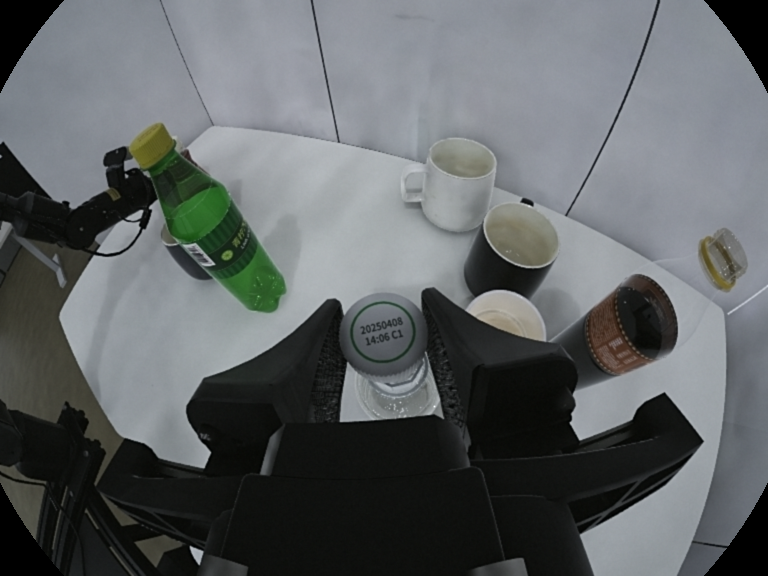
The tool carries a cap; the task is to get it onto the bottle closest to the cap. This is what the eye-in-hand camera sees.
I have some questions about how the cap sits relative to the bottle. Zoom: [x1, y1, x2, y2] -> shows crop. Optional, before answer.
[320, 270, 480, 430]
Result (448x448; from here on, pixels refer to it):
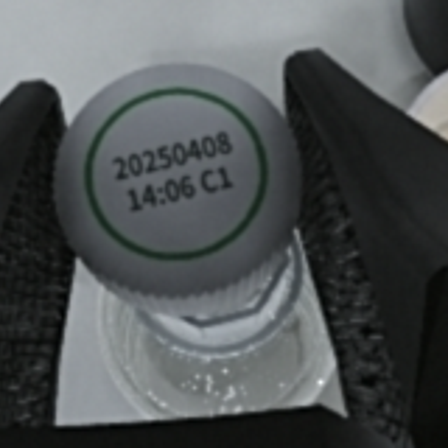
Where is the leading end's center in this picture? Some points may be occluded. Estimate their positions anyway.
[183, 205]
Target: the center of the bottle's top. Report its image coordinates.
[211, 250]
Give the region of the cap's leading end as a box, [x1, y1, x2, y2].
[70, 100, 297, 318]
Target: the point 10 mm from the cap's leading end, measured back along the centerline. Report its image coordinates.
[177, 182]
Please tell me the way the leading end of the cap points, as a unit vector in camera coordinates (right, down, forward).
[0.07, 0.46, 0.89]
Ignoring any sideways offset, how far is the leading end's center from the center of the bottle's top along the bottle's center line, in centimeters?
Hard to tell when looking along the axis: probably 1.00 to 2.40 cm. A side view would settle it.
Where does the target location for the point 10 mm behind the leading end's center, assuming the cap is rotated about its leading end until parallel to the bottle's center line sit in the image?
[178, 182]
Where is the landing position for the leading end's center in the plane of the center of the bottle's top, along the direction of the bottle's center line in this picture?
[191, 244]
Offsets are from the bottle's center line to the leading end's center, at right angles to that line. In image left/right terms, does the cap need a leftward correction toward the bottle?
No
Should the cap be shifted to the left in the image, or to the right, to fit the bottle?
It should be shifted to the right.
